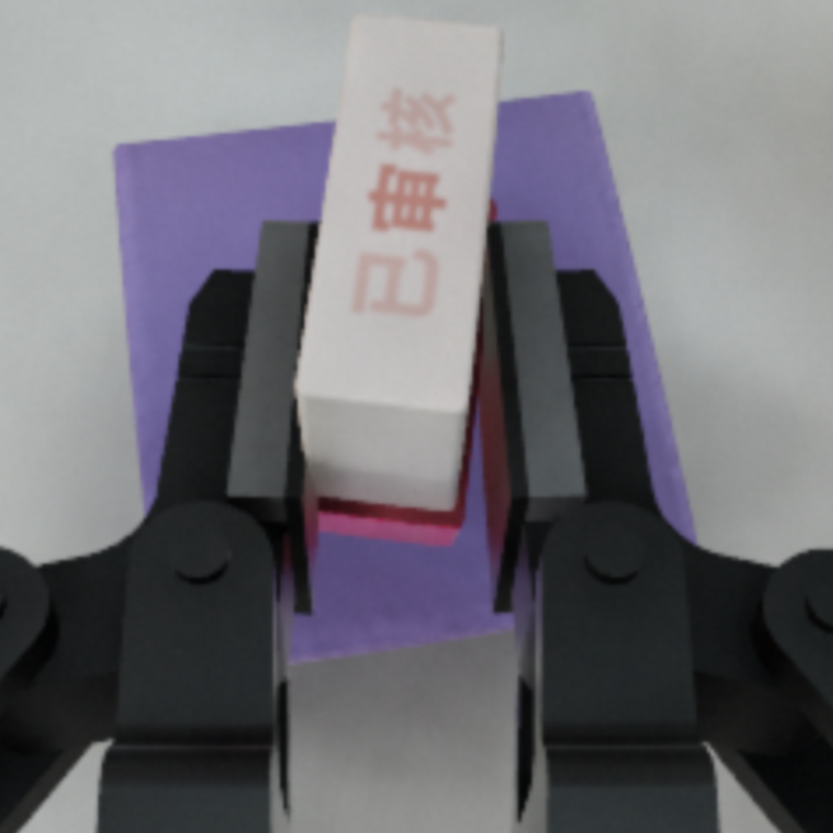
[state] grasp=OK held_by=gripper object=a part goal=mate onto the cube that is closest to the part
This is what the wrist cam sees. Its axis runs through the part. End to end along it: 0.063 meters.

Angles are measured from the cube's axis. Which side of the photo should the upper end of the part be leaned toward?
The right.
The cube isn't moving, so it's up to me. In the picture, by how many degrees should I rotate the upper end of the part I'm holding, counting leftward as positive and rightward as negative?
-4°
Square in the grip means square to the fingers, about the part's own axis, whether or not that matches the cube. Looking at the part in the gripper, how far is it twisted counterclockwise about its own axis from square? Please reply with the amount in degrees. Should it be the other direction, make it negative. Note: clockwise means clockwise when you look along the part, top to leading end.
-7
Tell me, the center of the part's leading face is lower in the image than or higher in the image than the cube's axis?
Lower
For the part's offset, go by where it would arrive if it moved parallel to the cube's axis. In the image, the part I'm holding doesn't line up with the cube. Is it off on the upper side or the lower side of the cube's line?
lower
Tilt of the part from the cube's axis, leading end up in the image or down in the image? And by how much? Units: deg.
0°
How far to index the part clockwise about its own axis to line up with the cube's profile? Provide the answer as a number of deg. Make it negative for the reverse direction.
-16
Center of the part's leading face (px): x=399, y=389
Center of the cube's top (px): x=398, y=364
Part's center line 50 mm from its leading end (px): x=404, y=256
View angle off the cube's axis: 15°
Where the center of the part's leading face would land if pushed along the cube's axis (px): x=397, y=395
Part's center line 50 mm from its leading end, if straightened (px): x=444, y=257
